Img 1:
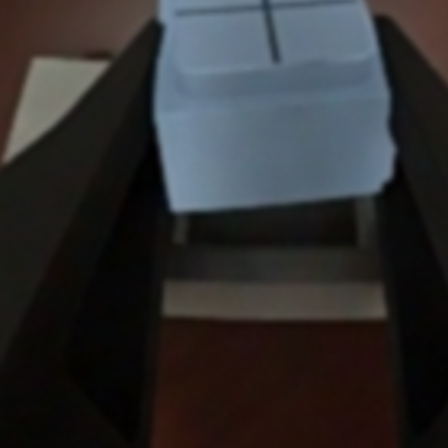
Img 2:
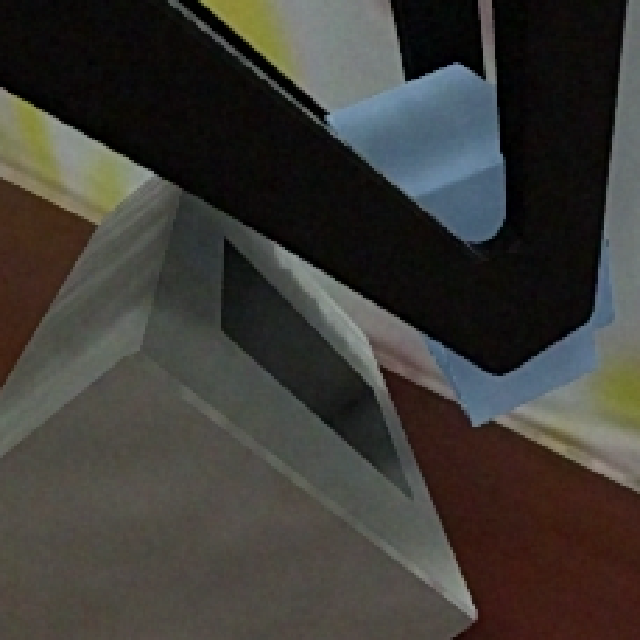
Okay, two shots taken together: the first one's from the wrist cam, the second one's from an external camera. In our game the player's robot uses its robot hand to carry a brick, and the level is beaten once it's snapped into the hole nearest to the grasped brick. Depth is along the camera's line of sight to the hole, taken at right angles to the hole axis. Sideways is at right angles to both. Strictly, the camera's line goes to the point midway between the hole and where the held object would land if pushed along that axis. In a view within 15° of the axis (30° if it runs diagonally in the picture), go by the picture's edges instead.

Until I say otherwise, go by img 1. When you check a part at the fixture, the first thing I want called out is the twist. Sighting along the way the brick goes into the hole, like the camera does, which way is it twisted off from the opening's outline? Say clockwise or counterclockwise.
counterclockwise
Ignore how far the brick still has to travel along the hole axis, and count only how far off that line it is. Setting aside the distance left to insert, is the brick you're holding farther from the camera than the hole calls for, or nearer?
Nearer
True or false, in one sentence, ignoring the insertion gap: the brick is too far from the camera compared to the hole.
False, it is not too far from the camera.
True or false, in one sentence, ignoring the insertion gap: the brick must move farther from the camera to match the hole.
True, it must move farther from the camera.
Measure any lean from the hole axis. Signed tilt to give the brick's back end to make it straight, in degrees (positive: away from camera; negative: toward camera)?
-15°
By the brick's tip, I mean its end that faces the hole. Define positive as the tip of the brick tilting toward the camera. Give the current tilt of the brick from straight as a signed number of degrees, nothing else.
15
